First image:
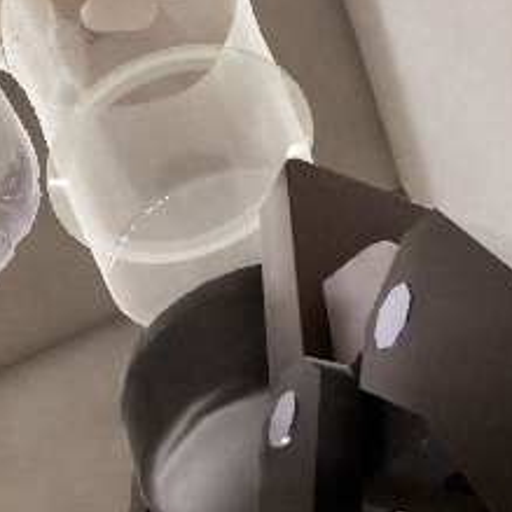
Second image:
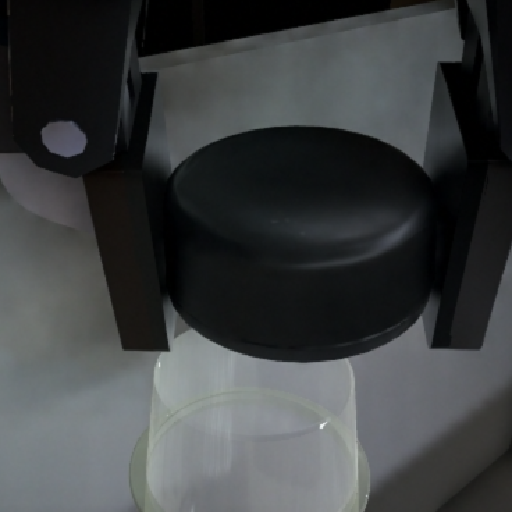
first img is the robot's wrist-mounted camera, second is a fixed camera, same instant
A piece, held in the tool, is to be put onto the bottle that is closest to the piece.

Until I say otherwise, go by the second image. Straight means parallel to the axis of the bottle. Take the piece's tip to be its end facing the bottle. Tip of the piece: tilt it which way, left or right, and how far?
2° to the left

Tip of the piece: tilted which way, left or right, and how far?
2° to the right

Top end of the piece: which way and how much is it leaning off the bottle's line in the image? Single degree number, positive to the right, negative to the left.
-2°

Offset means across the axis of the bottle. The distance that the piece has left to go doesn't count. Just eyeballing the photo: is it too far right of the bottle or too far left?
It's too far right.

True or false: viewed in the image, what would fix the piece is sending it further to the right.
False

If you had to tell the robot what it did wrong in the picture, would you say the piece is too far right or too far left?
I'd say it's too far right.

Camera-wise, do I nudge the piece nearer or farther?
nearer

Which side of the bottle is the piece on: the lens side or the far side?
the far side

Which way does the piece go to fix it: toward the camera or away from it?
Toward the camera, 5.6 mm.

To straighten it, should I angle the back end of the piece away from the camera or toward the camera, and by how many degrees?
Away from the camera, 7 degrees

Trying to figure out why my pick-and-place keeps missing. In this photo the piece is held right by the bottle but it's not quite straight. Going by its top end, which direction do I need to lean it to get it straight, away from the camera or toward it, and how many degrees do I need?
Away from the camera, 7°

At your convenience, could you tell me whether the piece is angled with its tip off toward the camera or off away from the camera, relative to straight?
Away
